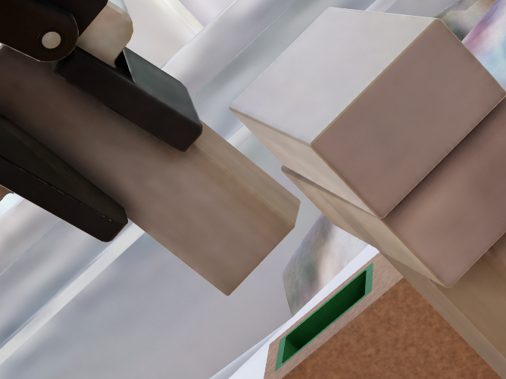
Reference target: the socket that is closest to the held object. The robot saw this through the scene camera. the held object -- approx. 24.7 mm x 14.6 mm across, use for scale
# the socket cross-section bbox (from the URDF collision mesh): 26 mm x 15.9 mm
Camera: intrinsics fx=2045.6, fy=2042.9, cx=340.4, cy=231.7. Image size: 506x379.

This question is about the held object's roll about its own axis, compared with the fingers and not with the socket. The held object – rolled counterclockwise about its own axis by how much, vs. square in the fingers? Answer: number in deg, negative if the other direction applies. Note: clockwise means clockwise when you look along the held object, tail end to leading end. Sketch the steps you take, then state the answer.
Across its leading end, its midline runs from (231, 284) to (299, 213)
Square in the fingers, that would run from (231, 286) to (299, 211)
So it's rolled about 6° clockwise
Final answer: -6
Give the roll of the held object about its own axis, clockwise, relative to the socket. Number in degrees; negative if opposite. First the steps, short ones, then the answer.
Across its leading end, its midline runs from (231, 284) to (299, 213)
Matched to the socket, that would run from (231, 286) to (299, 211)
So it's rolled about 5° clockwise
Final answer: 5
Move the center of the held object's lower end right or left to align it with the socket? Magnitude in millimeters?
1.2 mm left
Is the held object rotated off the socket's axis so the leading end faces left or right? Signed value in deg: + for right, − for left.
7
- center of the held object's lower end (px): (265, 249)
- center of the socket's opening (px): (324, 316)
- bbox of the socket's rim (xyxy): [281, 269, 366, 364]
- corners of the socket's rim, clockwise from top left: (285, 336), (366, 269), (364, 294), (281, 364)
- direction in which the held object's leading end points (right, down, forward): [0.76, 0.62, 0.22]
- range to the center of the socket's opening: 47.6 cm
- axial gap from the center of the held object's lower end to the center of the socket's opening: 21.0 mm
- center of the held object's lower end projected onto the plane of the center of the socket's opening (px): (326, 311)
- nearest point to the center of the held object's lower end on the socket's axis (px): (262, 253)
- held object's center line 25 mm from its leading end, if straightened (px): (189, 172)
